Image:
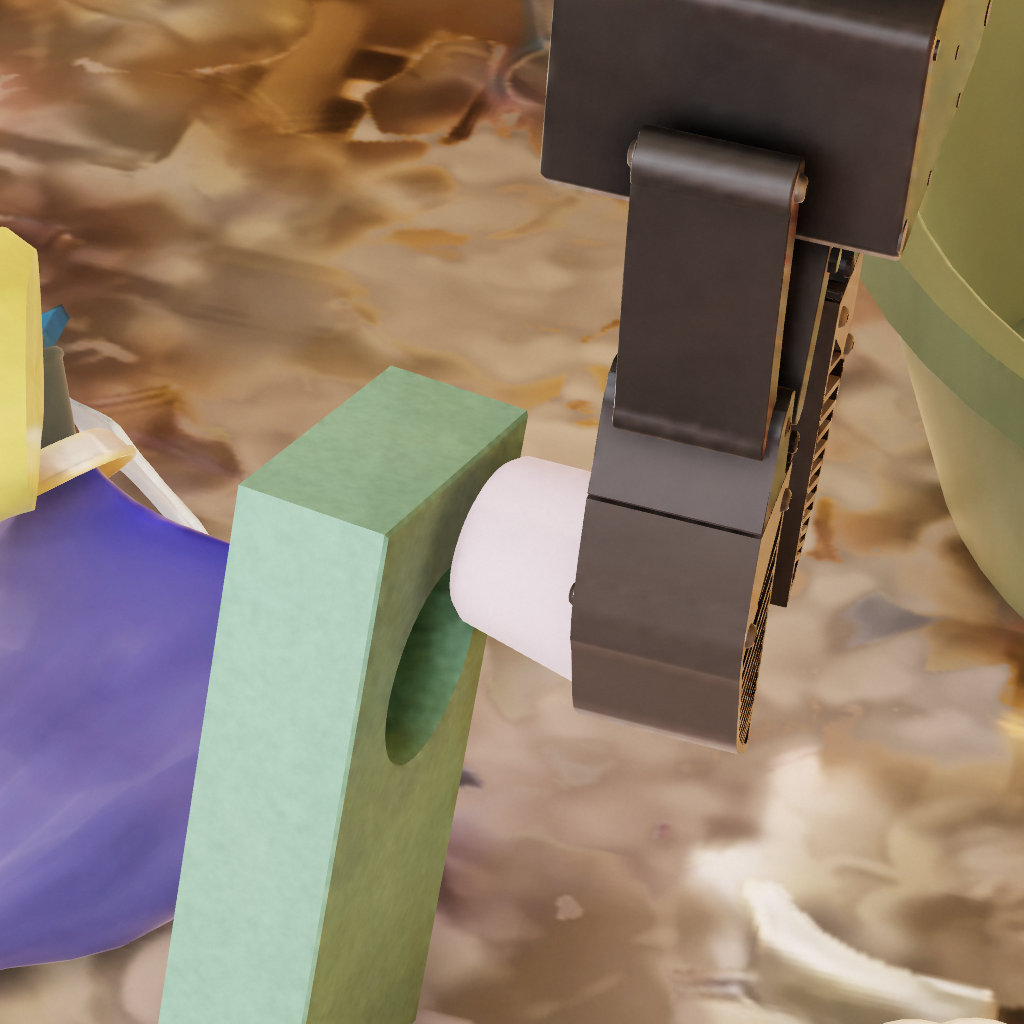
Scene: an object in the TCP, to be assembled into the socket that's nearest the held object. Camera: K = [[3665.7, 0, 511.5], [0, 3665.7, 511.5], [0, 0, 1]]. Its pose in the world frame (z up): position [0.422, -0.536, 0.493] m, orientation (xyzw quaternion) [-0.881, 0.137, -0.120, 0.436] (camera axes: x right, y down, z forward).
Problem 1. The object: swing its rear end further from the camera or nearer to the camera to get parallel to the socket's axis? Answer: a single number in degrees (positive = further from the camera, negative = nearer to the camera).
3.9
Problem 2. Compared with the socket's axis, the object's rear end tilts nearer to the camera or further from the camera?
Nearer
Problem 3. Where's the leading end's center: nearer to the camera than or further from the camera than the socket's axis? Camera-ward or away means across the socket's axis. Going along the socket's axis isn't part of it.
Nearer
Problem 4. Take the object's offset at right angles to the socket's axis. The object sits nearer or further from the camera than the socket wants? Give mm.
Nearer, 10.8 mm.
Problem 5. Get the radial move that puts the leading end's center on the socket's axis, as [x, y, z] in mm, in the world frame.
[-4.8, -4.9, -25.3]
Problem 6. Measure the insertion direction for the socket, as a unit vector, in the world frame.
[-0.72, 0.70, 0.00]
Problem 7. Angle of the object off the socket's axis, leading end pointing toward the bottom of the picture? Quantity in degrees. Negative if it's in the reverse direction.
-2.7
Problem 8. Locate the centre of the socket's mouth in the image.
[432, 663]
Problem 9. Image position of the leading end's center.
[489, 535]
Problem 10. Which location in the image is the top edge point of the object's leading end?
[521, 455]
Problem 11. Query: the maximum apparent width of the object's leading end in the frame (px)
173
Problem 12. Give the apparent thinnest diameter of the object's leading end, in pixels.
60
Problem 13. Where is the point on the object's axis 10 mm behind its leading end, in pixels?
[541, 556]
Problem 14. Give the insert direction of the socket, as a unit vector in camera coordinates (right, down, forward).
[-0.91, -0.31, 0.28]
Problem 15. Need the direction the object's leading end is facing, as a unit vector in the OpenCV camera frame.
[-0.87, -0.34, 0.34]
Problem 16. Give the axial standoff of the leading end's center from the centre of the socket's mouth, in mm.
5.4
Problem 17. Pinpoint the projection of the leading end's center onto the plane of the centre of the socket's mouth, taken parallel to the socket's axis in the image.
[461, 526]
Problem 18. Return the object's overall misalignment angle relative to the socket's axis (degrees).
4.7
